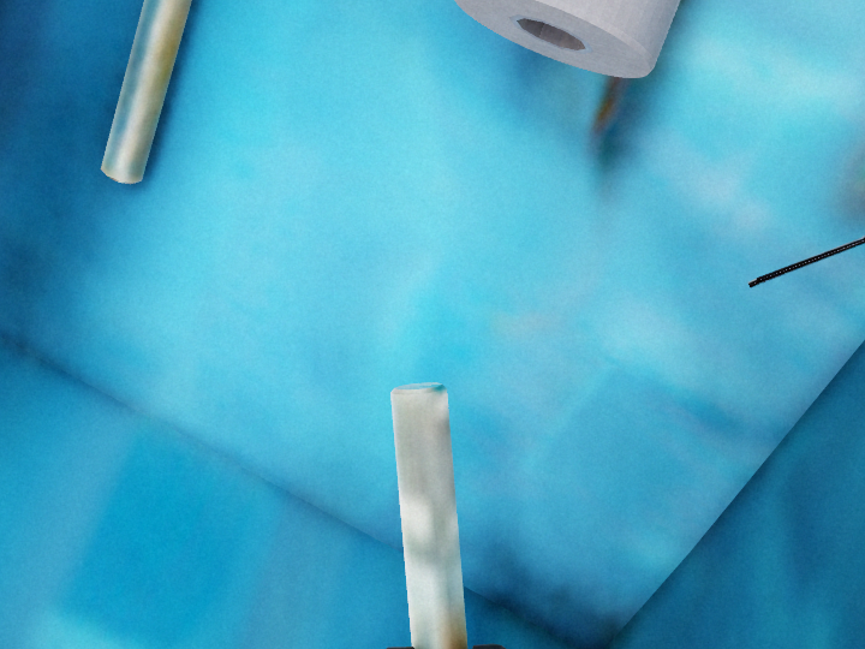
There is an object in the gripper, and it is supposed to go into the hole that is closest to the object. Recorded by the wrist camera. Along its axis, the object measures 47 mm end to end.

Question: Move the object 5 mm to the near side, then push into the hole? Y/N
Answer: No. Swing the object's rear end 25.7° left, pivoting on its leading end. Then make that move, and push it straight in.
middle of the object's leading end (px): [418, 386]
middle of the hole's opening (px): [551, 34]
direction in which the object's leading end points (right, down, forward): [-0.08, -0.99, -0.08]
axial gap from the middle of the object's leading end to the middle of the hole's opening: 33 mm
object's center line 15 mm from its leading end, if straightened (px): [359, 537]
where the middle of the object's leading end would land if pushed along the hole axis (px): [549, 47]
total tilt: 25.7°
